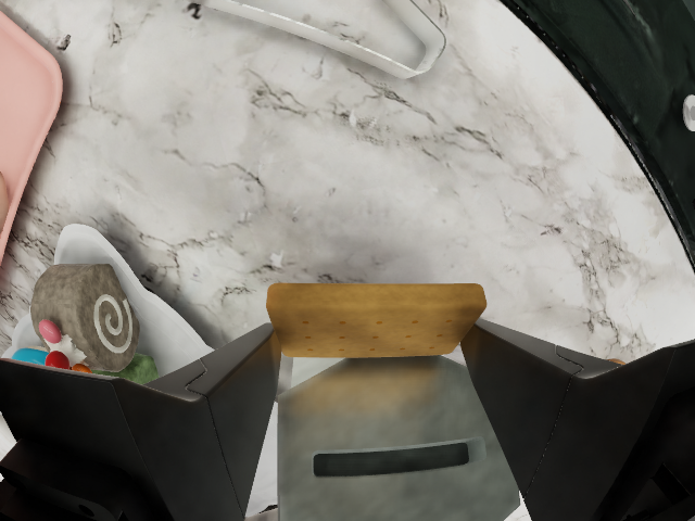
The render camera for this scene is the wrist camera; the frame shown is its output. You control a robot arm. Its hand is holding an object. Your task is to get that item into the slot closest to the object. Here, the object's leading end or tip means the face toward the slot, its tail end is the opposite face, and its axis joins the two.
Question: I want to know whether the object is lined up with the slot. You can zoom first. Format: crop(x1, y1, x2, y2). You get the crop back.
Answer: crop(170, 181, 510, 521)
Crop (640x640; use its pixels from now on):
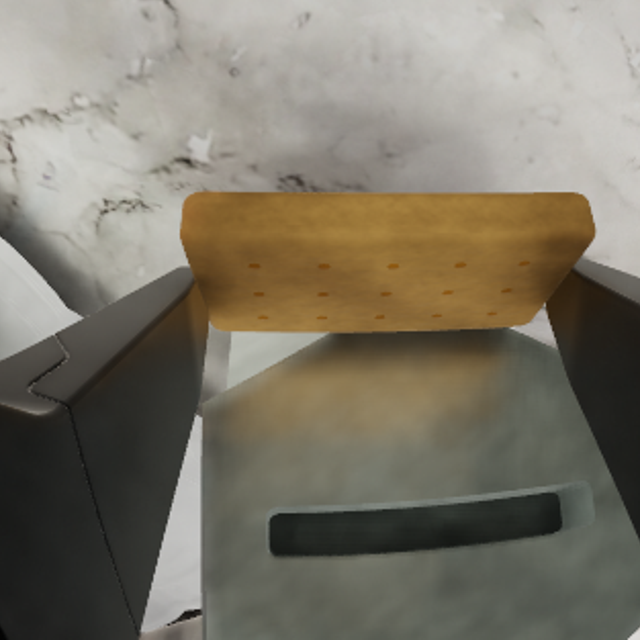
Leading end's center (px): (374, 315)
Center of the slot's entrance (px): (438, 523)
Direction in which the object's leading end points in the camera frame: [-0.06, 0.58, 0.81]
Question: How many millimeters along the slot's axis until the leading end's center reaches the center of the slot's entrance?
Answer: Hard to tell from nearly end-on: probably 1 to 15 mm. A look from the side would settle it.
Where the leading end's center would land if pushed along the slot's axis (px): (369, 329)
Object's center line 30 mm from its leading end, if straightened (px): (398, 239)
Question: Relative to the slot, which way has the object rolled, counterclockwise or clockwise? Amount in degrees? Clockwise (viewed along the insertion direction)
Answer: Clockwise, 1 deg
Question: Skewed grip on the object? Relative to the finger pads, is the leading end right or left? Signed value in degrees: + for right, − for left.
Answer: -3
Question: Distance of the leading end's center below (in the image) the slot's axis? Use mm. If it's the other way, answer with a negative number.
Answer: -37.0
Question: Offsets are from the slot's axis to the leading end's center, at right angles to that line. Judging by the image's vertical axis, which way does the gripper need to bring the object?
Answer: Down
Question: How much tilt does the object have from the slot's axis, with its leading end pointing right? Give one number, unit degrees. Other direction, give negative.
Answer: 0
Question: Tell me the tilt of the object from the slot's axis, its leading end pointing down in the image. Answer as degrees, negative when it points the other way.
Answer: 1
